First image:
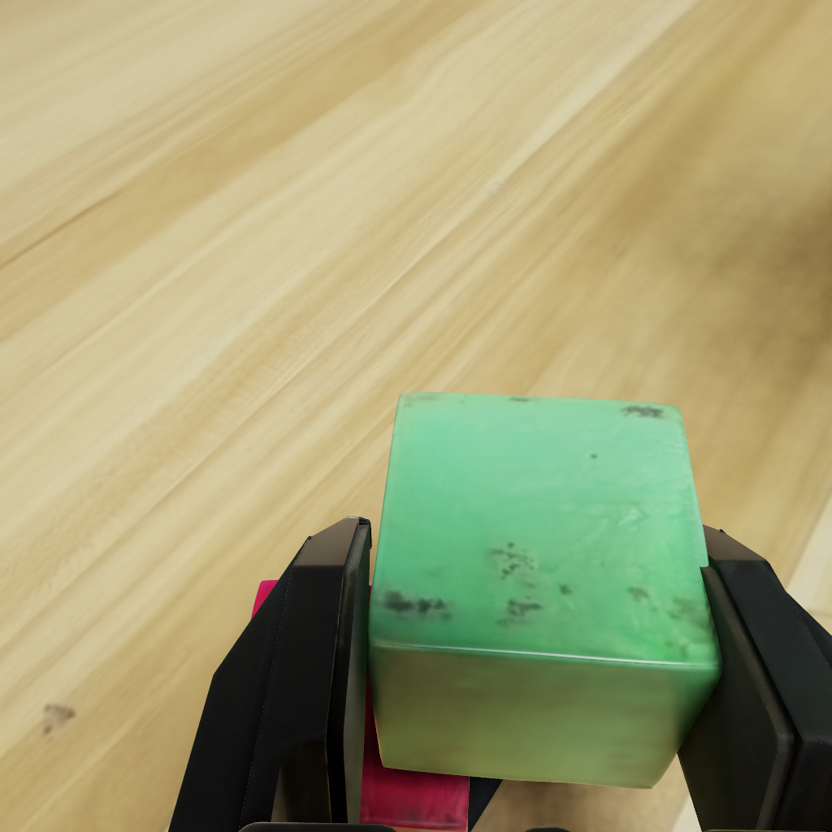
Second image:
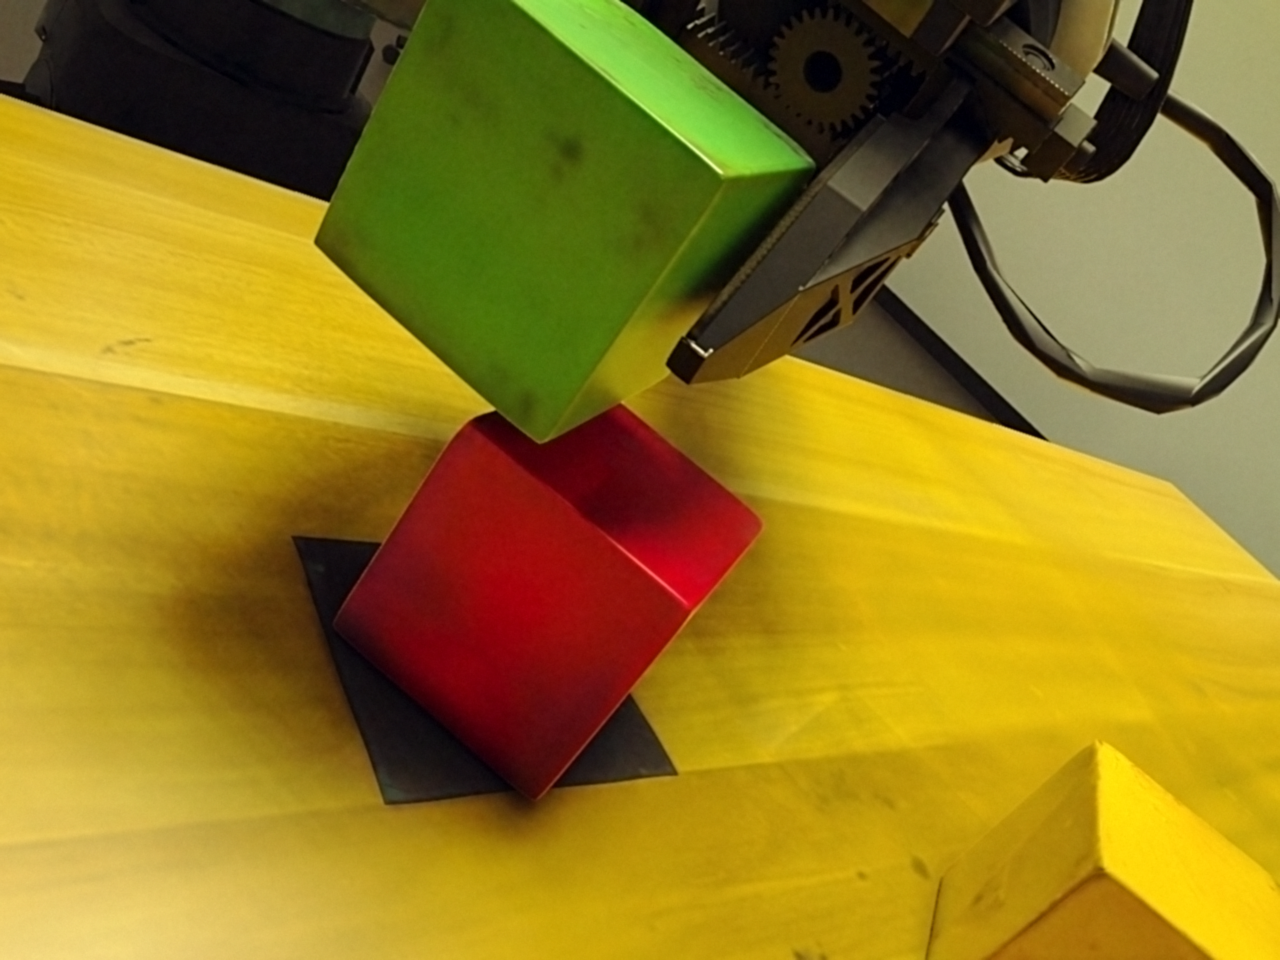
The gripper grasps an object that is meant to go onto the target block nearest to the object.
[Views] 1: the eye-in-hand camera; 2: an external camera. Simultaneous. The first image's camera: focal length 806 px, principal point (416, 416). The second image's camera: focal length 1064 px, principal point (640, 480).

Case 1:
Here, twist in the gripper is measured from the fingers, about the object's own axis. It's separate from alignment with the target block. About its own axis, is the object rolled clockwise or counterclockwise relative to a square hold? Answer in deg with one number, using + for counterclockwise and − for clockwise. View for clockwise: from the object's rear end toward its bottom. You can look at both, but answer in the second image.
-3
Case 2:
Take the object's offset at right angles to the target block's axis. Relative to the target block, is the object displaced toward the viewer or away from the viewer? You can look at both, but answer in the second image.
Away from the viewer
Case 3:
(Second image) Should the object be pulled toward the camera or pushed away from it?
pulled
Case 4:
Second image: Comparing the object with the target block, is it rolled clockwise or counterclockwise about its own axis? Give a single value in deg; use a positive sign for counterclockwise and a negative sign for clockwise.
-1
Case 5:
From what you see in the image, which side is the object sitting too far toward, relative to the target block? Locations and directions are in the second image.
The left
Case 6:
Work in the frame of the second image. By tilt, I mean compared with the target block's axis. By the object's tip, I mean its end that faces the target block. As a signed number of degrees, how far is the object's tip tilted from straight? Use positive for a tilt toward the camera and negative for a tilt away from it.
-4°
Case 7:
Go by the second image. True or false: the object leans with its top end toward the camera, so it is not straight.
True
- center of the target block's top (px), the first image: (352, 690)
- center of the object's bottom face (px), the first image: (517, 652)
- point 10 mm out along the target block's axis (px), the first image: (348, 667)
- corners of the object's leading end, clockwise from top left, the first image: (406, 540), (630, 554), (656, 793), (380, 770)
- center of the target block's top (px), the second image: (631, 472)
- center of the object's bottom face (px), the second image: (504, 318)
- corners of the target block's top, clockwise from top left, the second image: (459, 414), (583, 365), (772, 520), (695, 613)
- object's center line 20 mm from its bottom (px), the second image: (576, 199)
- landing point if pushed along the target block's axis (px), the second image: (476, 363)
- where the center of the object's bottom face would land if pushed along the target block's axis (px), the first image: (512, 671)
